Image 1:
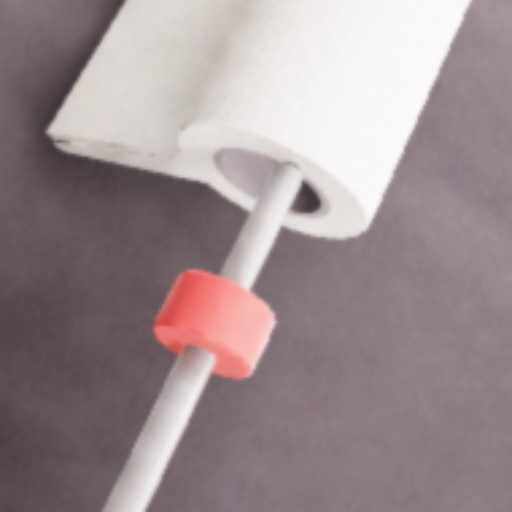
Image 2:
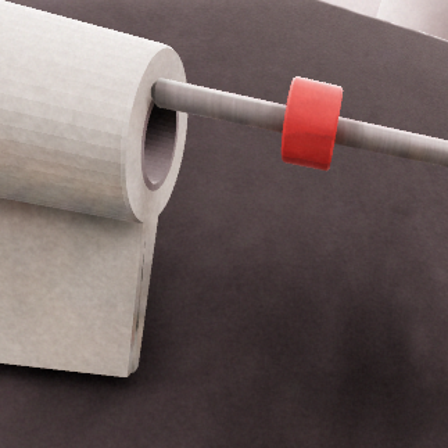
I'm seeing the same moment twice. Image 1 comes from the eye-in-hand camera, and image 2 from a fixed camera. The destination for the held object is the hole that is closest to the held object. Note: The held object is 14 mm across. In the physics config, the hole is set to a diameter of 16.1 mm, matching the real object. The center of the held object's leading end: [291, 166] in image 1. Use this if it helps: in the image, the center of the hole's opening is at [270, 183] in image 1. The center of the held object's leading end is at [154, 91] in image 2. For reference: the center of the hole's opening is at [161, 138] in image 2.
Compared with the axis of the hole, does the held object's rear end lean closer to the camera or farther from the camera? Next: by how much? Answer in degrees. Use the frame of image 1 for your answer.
3° closer
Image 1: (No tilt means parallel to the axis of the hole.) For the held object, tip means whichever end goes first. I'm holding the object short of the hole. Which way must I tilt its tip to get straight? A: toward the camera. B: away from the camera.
A
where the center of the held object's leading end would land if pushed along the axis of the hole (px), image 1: [292, 164]
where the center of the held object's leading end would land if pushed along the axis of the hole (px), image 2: [152, 91]
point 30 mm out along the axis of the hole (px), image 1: [179, 368]
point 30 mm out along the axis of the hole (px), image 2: [328, 176]
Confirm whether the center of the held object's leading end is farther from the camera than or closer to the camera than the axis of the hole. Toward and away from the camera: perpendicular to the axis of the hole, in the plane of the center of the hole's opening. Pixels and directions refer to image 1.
closer
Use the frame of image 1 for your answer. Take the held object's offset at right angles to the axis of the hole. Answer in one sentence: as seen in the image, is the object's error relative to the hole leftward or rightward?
Its error is rightward.
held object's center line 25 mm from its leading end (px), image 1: [214, 324]
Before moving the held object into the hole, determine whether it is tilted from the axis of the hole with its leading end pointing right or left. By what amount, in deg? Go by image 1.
0°
